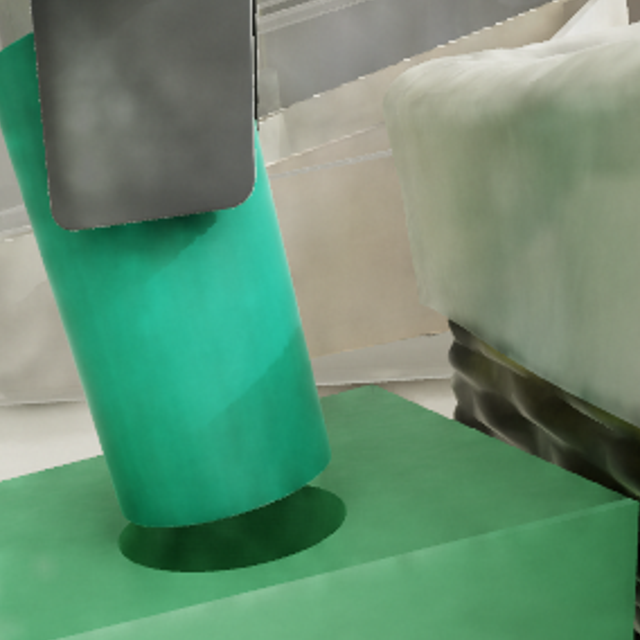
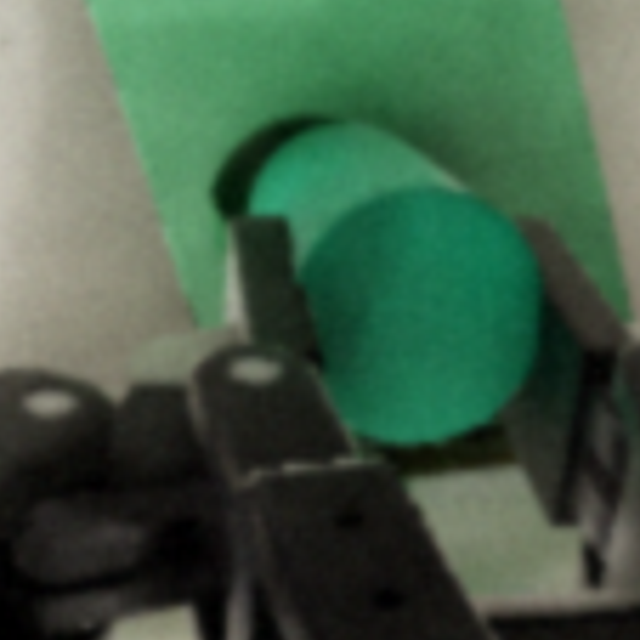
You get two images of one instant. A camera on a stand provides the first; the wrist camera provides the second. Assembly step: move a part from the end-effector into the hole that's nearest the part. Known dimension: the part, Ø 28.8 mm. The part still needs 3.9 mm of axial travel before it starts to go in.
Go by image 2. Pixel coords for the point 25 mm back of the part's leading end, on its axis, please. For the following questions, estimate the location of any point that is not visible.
(369, 252)
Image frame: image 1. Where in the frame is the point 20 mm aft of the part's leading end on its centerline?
(185, 344)
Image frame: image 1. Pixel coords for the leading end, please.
(223, 484)
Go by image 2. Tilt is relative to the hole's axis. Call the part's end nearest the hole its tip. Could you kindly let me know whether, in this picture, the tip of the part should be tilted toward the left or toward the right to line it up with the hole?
The tip should be tilted toward the right.
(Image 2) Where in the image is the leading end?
(342, 217)
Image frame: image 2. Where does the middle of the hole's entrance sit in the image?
(306, 211)
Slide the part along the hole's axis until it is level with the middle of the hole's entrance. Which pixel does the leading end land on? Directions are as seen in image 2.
(339, 210)
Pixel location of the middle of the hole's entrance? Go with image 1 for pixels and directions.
(228, 523)
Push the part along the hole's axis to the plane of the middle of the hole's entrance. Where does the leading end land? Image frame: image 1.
(227, 510)
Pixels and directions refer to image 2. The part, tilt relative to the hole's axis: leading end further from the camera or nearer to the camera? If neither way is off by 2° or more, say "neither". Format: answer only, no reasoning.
further
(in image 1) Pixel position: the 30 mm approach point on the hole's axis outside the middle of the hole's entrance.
(196, 301)
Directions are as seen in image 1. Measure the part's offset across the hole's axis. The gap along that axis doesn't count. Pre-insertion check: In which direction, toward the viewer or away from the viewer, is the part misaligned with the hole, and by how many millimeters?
Away from the viewer, 5.1 mm
